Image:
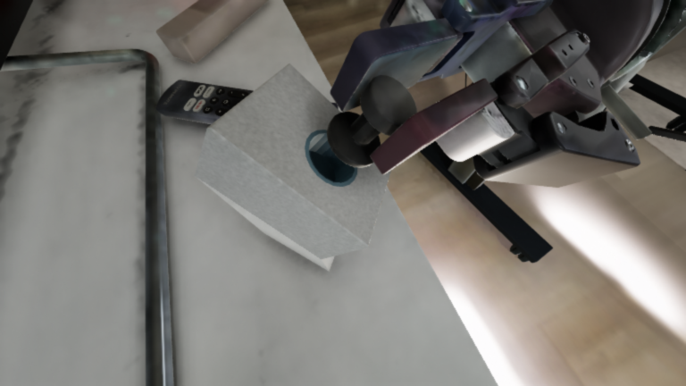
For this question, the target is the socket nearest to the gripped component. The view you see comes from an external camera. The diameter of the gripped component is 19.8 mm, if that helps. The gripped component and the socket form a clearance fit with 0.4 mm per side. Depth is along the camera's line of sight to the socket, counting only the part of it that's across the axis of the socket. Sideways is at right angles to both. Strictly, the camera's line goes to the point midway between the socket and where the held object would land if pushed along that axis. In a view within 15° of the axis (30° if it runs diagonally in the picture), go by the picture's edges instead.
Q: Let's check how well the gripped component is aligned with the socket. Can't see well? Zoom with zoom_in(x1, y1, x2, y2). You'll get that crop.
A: zoom_in(280, 70, 450, 240)
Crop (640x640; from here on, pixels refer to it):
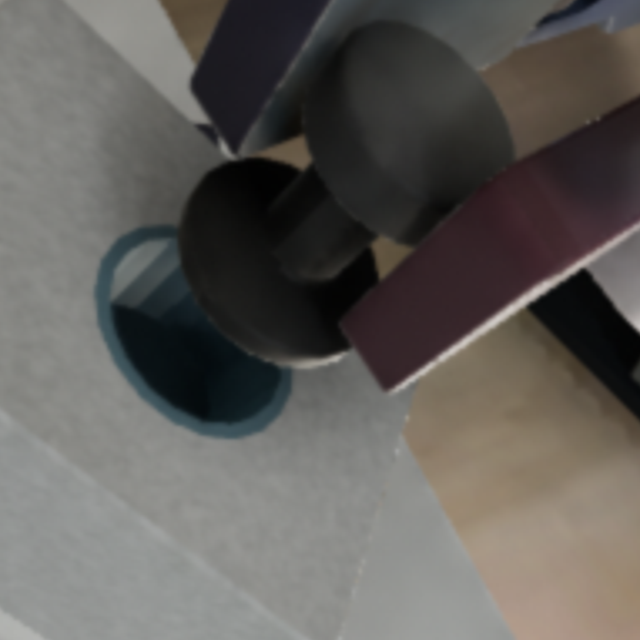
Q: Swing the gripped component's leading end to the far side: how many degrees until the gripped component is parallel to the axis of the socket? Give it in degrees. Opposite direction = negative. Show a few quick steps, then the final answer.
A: If it were straight, the gripped component would be seen about 52° from end-on
It's seen about 44° from end-on
Its back end leans 52 - 44 = 8° to the near side, so its leading end points to the far side
Answer: -8
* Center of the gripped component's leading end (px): (273, 270)
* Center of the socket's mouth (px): (201, 329)
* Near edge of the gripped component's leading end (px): (207, 326)
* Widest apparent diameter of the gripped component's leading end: 222 px
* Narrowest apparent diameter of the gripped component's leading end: 160 px
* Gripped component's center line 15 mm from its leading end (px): (374, 171)
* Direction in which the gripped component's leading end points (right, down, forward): [-0.47, 0.31, 0.82]
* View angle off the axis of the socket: 46°
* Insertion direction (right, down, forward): [-0.59, 0.35, 0.73]
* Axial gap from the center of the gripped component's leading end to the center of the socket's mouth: 12.1 mm
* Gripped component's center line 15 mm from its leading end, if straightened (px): (392, 170)
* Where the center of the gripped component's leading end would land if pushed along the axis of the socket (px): (199, 331)
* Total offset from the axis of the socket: 0.5 mm
